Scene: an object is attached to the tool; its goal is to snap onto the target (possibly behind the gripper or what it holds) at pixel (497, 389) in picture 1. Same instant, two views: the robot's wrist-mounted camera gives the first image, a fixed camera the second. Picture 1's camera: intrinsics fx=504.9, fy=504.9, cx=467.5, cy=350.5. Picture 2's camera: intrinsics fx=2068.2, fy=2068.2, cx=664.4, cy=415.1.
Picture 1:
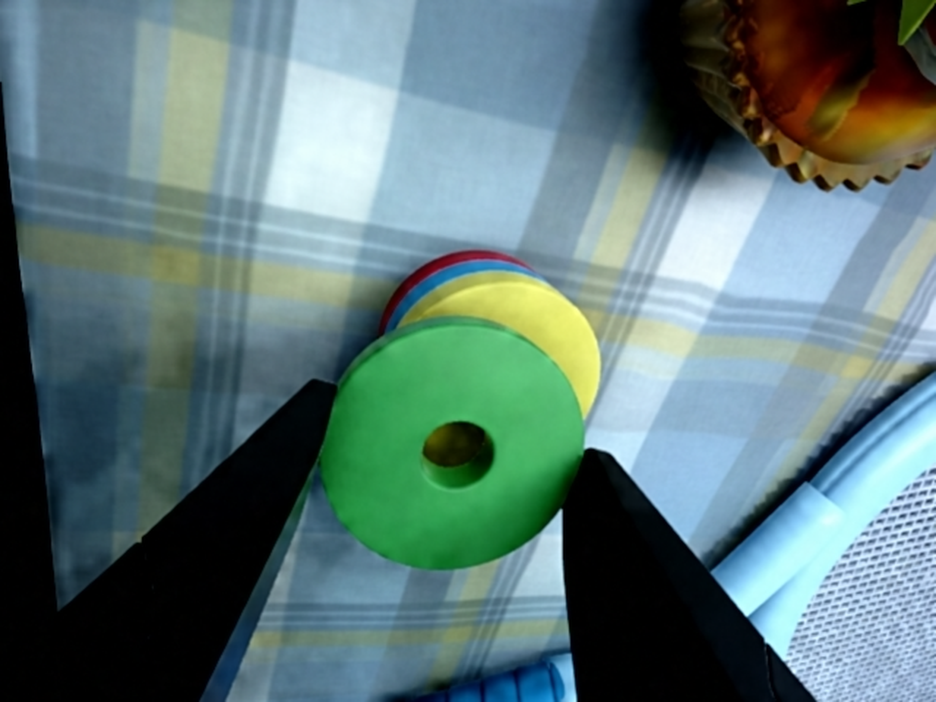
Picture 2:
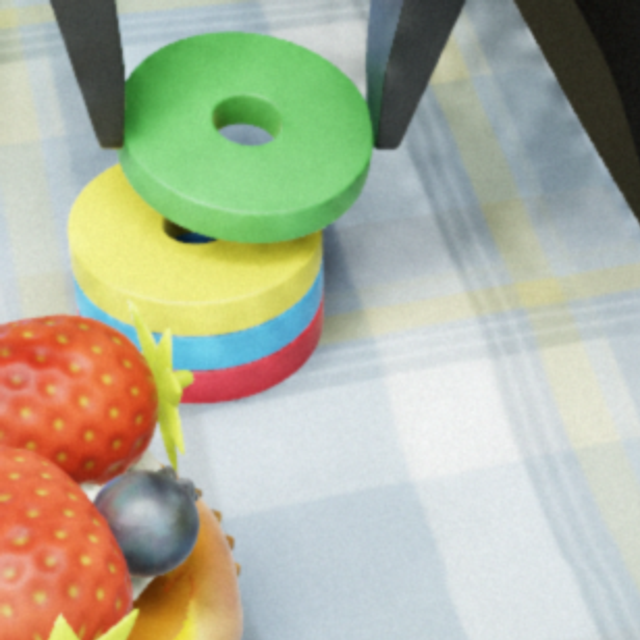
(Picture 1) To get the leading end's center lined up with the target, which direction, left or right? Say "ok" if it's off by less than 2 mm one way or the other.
right
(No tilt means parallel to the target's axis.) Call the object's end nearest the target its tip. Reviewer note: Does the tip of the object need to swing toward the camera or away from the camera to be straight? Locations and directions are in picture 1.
The tip needs to swing 11° toward the camera.
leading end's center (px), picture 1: [451, 436]
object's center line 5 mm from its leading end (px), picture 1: [455, 448]
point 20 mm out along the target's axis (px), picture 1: [528, 450]
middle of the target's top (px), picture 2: [196, 220]
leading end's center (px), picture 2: [244, 150]
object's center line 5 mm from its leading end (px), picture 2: [246, 130]
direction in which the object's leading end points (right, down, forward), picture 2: [-0.24, 0.59, 0.77]
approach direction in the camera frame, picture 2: [-0.11, 0.71, 0.70]
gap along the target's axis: 10.1 mm
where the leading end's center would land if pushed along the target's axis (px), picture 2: [245, 195]
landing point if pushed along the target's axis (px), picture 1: [442, 406]
